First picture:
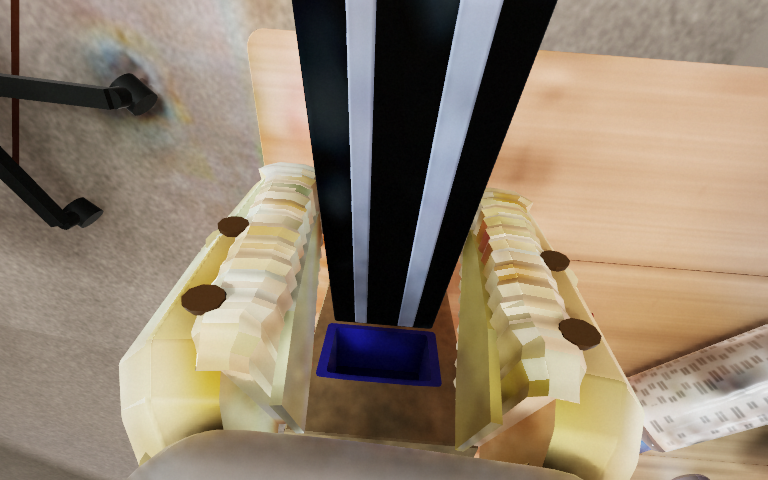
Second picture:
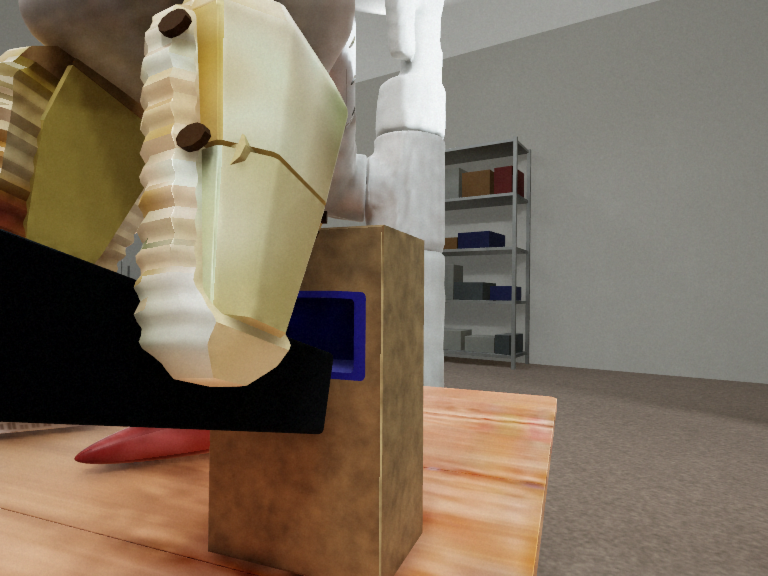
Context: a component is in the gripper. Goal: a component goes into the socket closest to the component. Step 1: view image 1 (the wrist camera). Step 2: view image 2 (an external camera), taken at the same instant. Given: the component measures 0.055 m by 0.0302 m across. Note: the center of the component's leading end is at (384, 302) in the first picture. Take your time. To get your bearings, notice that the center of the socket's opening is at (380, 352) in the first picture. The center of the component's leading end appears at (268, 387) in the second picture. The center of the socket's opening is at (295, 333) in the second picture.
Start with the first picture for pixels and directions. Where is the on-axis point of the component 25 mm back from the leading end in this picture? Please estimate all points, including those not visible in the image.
(387, 278)

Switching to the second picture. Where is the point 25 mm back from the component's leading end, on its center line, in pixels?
(227, 380)

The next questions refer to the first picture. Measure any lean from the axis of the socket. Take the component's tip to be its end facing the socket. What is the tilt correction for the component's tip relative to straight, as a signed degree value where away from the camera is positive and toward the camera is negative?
-15°

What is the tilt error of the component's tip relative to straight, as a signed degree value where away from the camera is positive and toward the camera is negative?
+15°

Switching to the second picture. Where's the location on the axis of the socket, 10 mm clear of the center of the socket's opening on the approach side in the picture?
(282, 334)

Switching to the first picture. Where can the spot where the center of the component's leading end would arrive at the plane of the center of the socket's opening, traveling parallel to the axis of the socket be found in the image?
(382, 325)

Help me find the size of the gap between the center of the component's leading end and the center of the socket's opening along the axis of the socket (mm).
19

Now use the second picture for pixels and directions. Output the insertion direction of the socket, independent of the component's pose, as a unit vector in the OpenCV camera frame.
[0.37, 0.02, 0.93]

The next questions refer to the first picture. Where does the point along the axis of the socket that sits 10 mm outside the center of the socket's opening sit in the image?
(381, 340)

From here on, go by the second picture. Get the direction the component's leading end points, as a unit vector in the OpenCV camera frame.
[0.35, 0.29, 0.89]

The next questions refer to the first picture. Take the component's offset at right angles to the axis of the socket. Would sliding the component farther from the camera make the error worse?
Yes

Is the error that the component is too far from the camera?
Yes

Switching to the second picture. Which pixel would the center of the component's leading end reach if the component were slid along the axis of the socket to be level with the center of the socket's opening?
(294, 380)
